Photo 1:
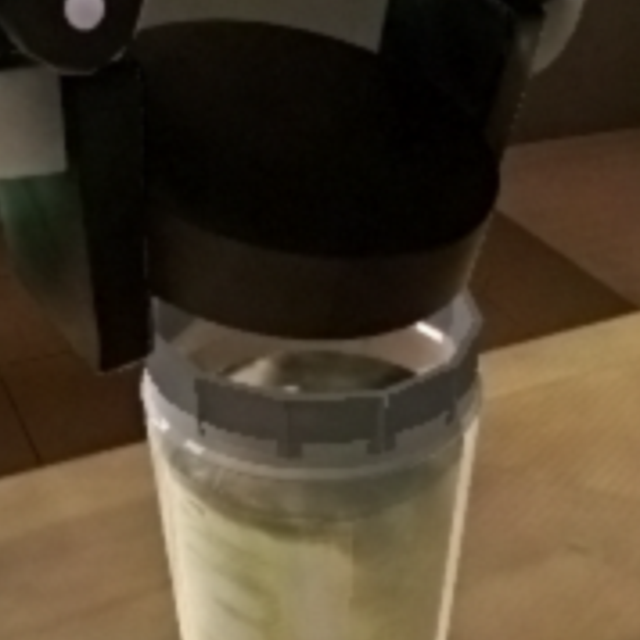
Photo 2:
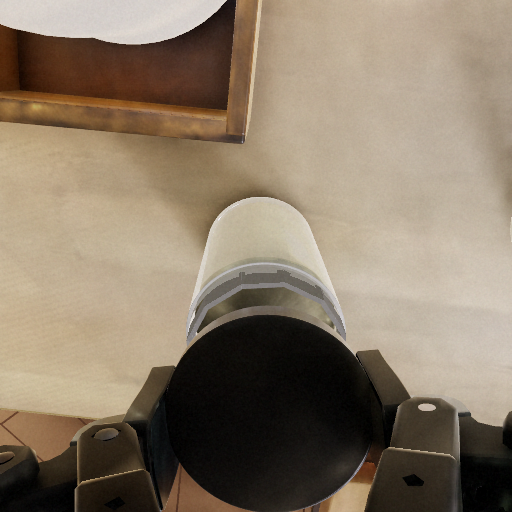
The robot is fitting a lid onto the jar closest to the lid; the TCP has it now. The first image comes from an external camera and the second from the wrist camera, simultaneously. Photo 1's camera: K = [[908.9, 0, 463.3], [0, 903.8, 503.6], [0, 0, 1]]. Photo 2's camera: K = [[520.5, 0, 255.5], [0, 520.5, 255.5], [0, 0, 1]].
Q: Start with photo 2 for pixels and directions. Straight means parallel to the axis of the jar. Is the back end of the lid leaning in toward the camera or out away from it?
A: toward
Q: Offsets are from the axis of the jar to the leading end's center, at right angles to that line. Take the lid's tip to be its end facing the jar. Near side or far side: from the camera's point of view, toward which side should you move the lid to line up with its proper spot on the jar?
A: Near side
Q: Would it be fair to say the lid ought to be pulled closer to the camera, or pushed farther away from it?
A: pulled
